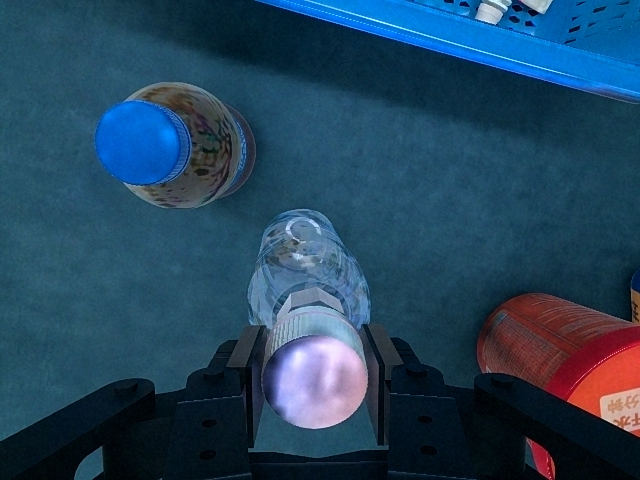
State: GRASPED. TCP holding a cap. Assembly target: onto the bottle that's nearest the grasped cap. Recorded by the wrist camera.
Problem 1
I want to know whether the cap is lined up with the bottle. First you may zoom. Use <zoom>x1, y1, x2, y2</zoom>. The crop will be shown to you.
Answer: <zoom>240, 250, 410, 420</zoom>
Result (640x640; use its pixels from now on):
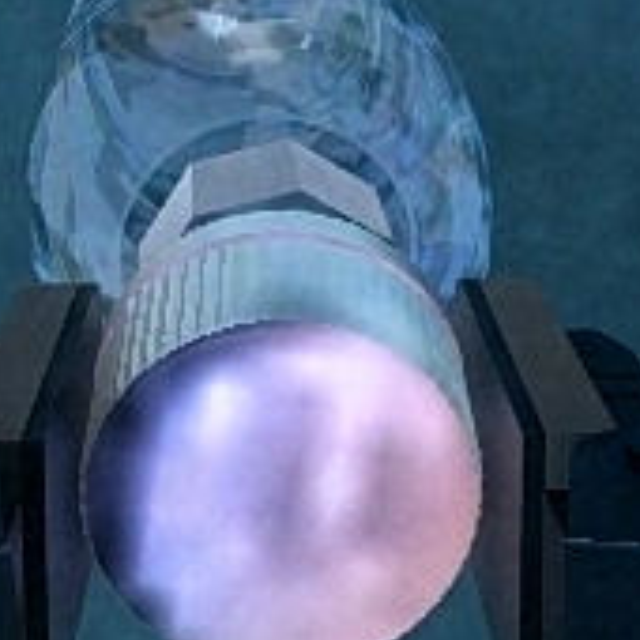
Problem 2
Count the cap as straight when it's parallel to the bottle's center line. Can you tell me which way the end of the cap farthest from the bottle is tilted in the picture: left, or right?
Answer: Left
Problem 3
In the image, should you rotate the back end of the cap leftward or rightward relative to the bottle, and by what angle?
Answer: Rightward, 3°
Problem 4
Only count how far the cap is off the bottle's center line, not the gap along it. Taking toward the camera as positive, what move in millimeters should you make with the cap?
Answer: 0.8 mm
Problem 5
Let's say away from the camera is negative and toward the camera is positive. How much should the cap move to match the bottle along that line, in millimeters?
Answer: +0.8 mm
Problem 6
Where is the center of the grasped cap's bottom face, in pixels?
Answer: (279, 379)
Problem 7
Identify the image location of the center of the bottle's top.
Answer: (277, 326)
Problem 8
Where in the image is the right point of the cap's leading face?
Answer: (460, 356)
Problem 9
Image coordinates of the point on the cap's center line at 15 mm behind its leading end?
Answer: (281, 469)
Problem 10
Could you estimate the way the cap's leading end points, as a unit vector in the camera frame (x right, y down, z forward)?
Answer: [-0.02, -0.24, 0.97]
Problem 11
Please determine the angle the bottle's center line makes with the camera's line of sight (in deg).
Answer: 23
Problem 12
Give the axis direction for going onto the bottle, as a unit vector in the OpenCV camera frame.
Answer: [-0.07, -0.18, 0.98]
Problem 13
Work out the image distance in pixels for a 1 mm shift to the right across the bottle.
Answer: 10.6
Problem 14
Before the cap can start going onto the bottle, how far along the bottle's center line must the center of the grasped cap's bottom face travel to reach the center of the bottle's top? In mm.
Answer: 9.9 mm
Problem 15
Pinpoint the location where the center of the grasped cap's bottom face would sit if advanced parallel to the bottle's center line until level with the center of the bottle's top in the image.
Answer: (273, 335)
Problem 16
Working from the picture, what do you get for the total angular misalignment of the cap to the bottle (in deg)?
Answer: 5
